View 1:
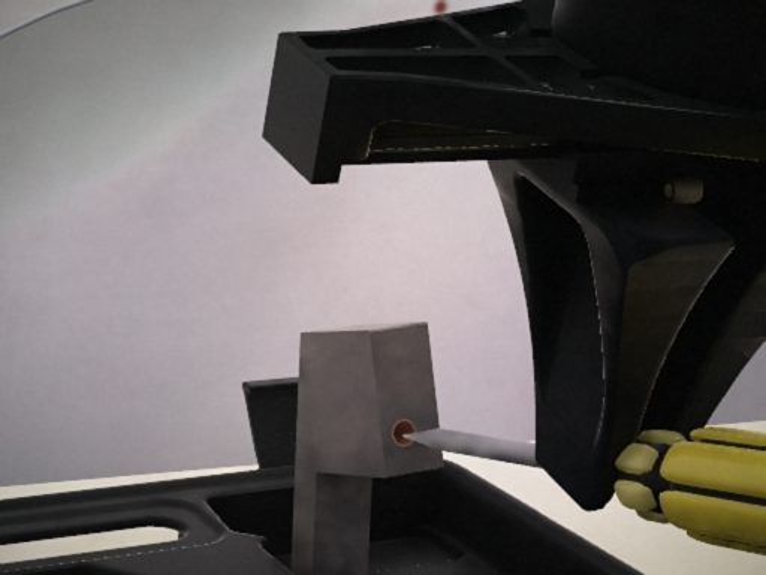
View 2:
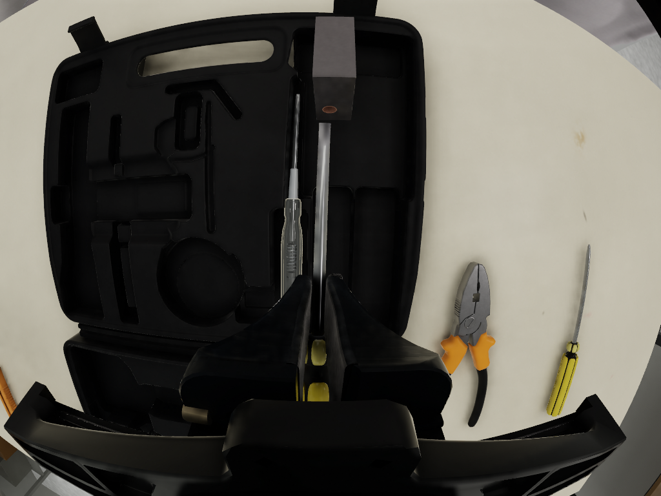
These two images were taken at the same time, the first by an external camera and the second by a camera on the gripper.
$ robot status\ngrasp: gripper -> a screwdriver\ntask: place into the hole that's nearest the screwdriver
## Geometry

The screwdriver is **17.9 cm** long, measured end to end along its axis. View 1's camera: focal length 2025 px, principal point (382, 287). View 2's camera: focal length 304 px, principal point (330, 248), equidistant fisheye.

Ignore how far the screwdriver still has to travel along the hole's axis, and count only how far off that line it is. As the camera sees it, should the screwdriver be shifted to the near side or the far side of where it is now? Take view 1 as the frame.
the far side
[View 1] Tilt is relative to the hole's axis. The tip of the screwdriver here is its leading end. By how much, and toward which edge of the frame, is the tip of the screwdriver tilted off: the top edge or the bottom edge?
3° toward the top edge
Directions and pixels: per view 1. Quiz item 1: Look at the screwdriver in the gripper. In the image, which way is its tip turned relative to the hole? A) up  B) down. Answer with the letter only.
A
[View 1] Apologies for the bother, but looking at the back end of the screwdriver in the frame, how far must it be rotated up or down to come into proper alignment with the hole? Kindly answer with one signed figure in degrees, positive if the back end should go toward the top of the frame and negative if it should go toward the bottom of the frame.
+3°
